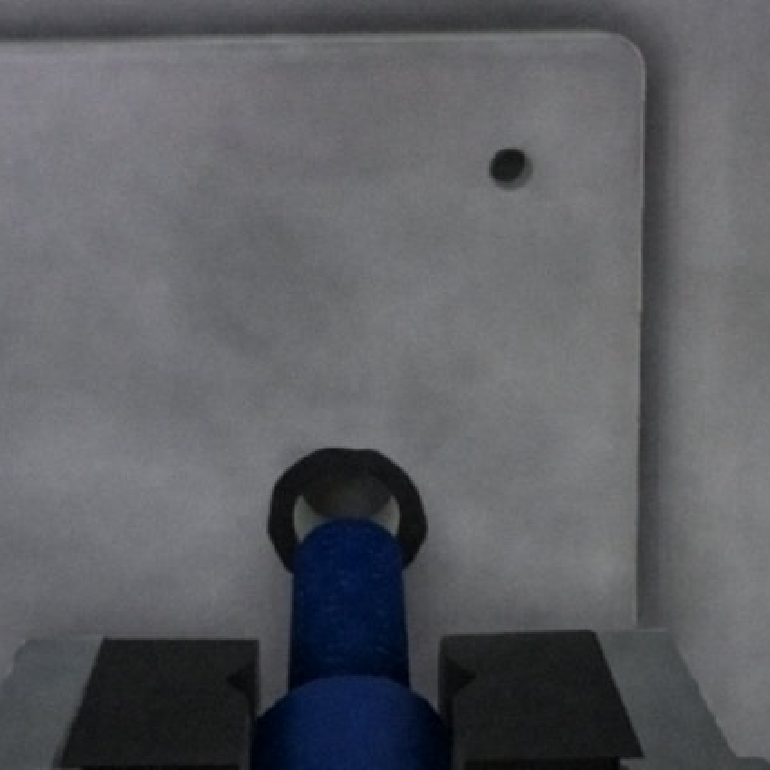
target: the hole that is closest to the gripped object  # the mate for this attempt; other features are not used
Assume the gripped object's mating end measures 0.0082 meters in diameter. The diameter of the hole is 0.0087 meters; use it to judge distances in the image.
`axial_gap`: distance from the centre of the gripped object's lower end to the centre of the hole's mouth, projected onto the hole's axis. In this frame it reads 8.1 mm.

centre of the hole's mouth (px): (346, 520)
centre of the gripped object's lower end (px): (347, 558)
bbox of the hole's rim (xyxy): [293, 469, 400, 571]
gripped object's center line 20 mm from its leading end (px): (350, 754)
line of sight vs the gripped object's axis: 36 degrees
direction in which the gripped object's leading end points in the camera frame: [-0.04, -0.36, 0.93]
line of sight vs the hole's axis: 23 degrees
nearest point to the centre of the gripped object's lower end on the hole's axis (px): (345, 564)
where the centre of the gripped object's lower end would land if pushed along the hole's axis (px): (348, 515)
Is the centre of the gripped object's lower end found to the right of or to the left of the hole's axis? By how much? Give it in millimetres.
right, 0.2 mm
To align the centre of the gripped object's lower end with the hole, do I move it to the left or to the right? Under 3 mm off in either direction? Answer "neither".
neither
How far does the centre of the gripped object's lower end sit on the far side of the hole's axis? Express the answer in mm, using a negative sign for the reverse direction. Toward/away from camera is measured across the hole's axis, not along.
-0.5
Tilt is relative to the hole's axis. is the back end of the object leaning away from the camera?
yes
